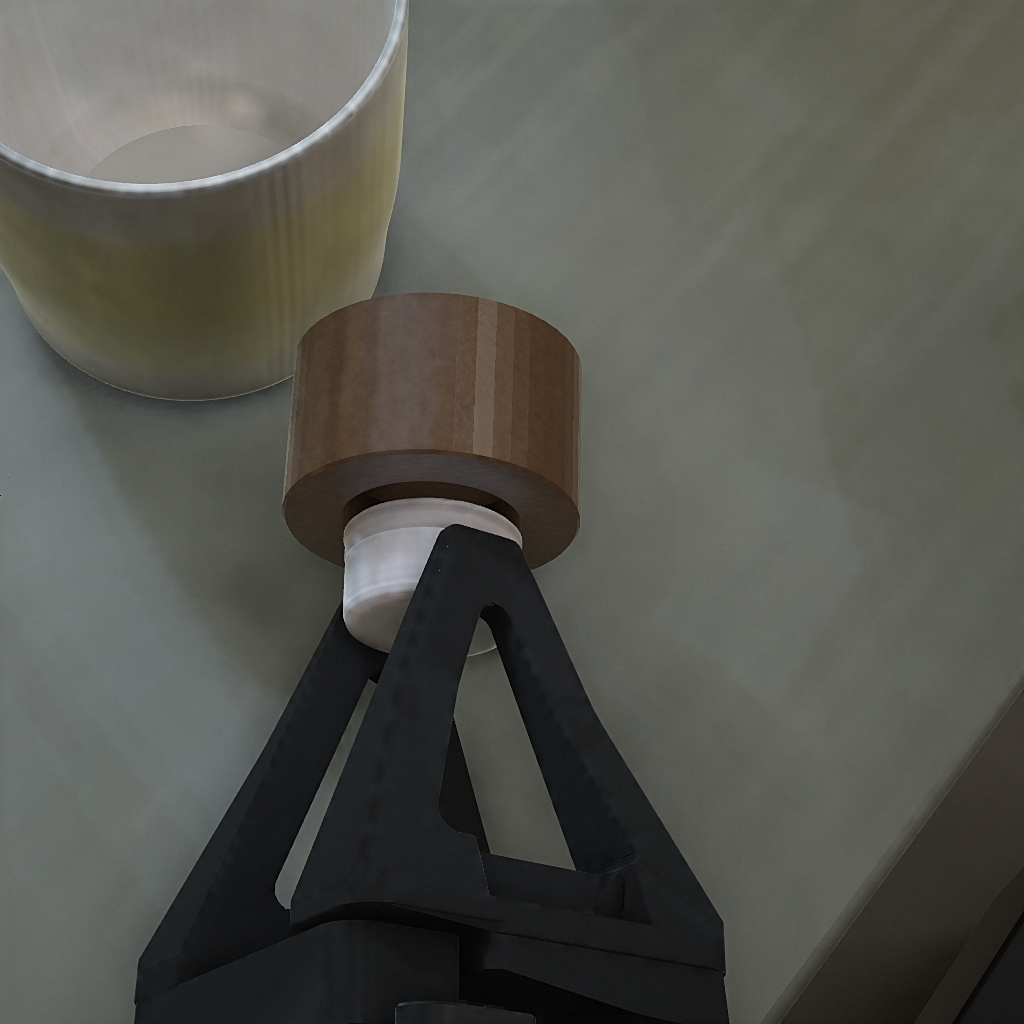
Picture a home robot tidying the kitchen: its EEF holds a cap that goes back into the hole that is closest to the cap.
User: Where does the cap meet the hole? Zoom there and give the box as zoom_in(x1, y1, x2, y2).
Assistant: zoom_in(310, 340, 630, 660)
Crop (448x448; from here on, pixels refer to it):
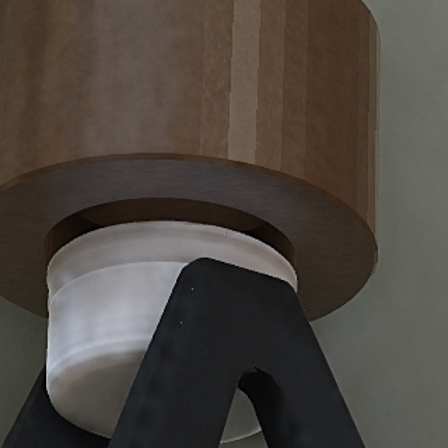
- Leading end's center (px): x=172, y=276
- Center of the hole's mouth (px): x=169, y=256
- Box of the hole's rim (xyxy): [42, 198, 296, 310]
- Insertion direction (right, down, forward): [0.03, -0.89, 0.45]
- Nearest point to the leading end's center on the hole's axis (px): x=168, y=277
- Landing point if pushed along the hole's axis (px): x=173, y=255
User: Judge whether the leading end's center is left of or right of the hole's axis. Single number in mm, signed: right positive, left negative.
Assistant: 1
